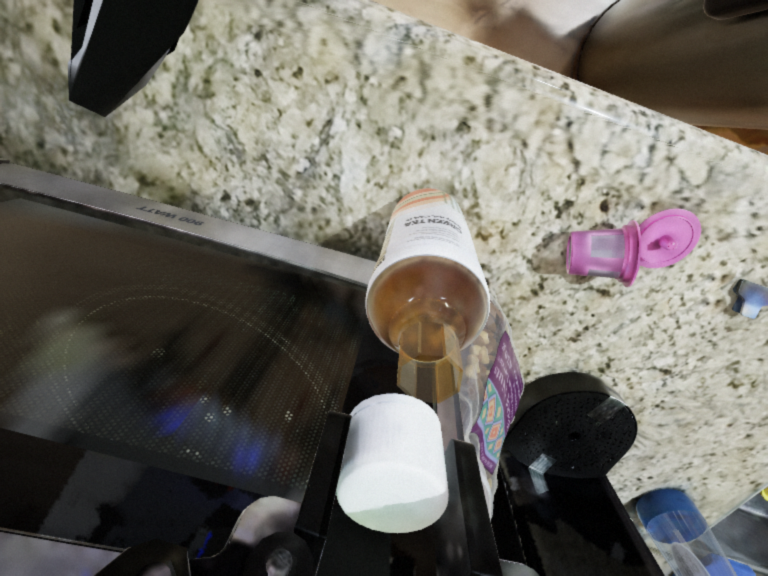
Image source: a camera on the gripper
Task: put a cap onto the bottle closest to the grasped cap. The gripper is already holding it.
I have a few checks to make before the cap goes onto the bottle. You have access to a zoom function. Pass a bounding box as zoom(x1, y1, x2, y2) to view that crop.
zoom(270, 300, 540, 570)
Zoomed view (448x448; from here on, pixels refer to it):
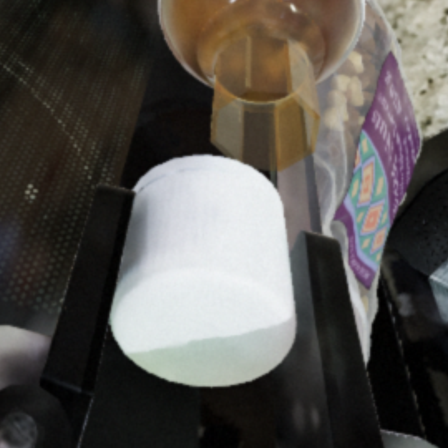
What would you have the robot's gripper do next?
Shift the cap 12 mm right and 2 mm towards the camera. Then push it straight on.
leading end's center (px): (204, 212)
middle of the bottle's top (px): (264, 130)
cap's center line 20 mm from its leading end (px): (196, 309)
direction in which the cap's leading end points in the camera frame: [0.09, -0.46, 0.89]
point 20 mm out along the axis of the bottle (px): (265, 198)
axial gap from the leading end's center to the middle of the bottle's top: 23 mm
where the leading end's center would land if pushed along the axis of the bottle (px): (212, 134)
